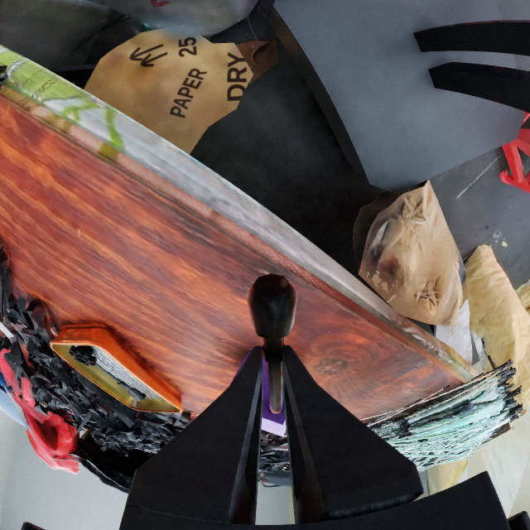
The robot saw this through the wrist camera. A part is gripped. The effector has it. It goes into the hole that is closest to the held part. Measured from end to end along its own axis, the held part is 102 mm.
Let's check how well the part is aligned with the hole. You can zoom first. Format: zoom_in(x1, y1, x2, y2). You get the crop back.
zoom_in(230, 350, 330, 450)
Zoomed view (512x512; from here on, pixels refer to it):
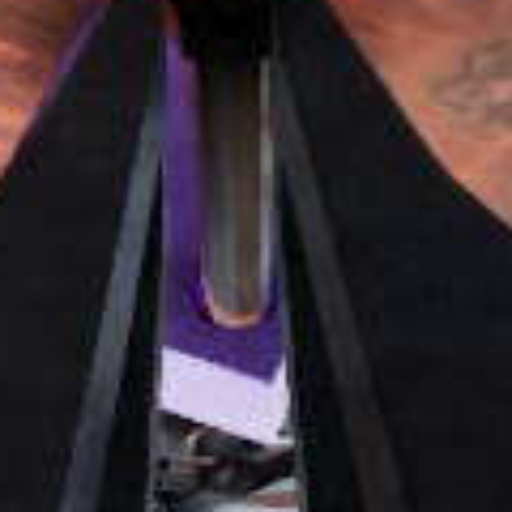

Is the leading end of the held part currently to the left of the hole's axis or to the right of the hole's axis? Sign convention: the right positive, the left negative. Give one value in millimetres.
+0.1

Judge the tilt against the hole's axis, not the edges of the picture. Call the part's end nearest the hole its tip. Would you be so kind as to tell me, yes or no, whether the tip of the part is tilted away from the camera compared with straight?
No

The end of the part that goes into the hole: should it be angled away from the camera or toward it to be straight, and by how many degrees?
Away from the camera, 4°

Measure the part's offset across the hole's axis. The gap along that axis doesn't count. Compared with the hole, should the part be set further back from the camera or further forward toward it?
Further back

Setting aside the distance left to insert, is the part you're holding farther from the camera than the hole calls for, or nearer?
Nearer

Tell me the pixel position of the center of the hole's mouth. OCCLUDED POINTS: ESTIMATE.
[235, 289]

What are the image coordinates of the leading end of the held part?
[237, 301]

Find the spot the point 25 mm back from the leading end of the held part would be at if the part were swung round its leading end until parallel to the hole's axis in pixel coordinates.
[232, 230]

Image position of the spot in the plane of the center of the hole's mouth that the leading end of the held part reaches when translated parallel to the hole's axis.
[237, 310]
